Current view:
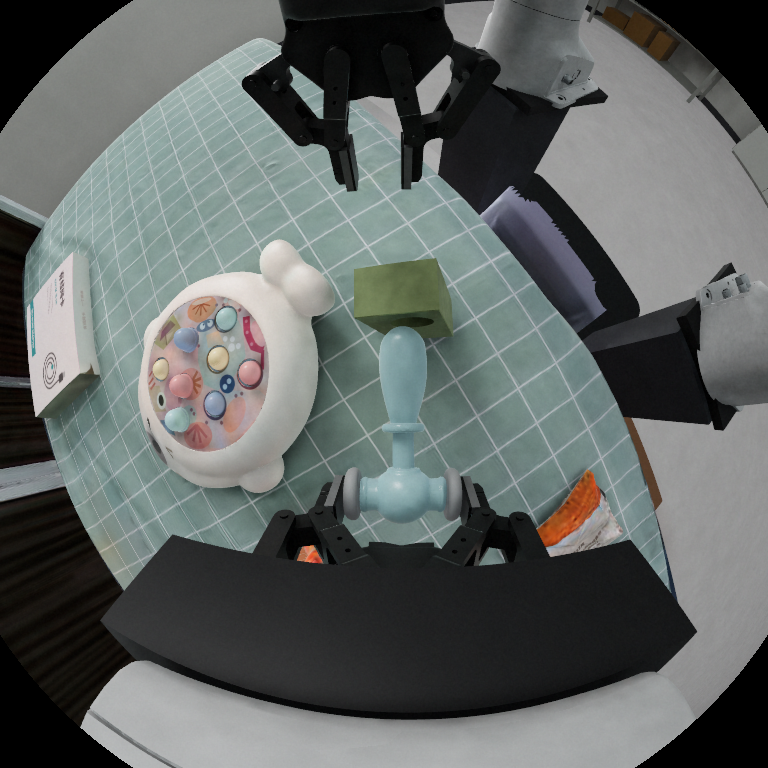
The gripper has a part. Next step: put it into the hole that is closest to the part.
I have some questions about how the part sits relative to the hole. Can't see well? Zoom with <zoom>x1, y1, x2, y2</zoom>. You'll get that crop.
<zoom>290, 290, 540, 540</zoom>
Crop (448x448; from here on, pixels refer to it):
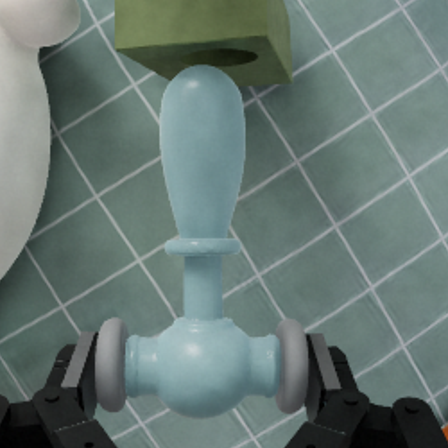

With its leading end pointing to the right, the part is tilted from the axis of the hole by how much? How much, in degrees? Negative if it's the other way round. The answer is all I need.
1

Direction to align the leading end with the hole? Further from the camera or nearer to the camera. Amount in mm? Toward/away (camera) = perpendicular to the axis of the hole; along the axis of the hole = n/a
Unclear from this view: probably between 5.0 mm further and 19.0 mm further. I'd look again from closer, or from another side.

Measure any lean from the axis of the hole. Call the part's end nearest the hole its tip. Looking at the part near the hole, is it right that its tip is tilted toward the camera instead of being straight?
No
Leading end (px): [201, 66]
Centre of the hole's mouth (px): [218, 58]
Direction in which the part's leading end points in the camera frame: [0.01, -0.99, 0.14]
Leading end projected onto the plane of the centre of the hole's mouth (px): [201, 54]
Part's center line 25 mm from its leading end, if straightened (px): [203, 133]
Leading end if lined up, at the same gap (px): [218, 70]
